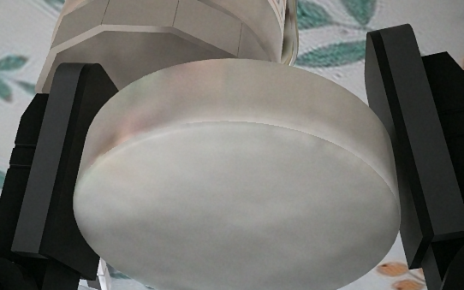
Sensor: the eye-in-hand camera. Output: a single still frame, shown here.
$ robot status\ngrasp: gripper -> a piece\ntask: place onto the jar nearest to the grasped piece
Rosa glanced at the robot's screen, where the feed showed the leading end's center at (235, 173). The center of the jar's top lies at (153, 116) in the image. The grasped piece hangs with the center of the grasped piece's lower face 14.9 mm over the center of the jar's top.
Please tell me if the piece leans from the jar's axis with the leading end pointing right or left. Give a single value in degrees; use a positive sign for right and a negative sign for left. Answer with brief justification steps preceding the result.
Leading end at (235, 173)
10 mm back along its center line: (233, 218)
If it were straight, that would be at (229, 220)
The difference has a component of 2.9 px right
At about 5.83 px/mm, that's 2.9 / 5.83 = 0.5 mm
Its back end leans asin(0.5 / 10) = 3° that way, so its leading end points left
Answer: -3
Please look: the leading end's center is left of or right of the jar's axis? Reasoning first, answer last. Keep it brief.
Leading end at (235, 173), jar at (153, 116)
Gap along the axis ≈ 14.9 mm
Pushed straight on, it lands at (243, 111)
Its miss has a component of 87.4 px right
Scale that way ≈ 5.04 px/mm
Offset = 87.4 / 5.04 = 17.3 mm
Answer: Right
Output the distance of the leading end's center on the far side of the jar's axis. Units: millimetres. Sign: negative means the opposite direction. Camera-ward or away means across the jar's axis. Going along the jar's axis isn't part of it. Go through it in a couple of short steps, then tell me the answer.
Leading end at (235, 173), jar at (153, 116)
Gap along the axis ≈ 14.9 mm
Pushed straight on, it lands at (243, 111)
Its miss has a component of 20.8 px toward the camera
Scale that way ≈ 3.28 px/mm
Offset = 20.8 / 3.28 = 6.3 mm
Answer: -6.3
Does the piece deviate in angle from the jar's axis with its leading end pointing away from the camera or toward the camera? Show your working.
If it were straight, the piece would be seen about 54° from end-on
It's seen about 52° from end-on
Its back end leans 54 - 52 = 2° toward the camera, so its leading end points away from the camera
Answer: Away
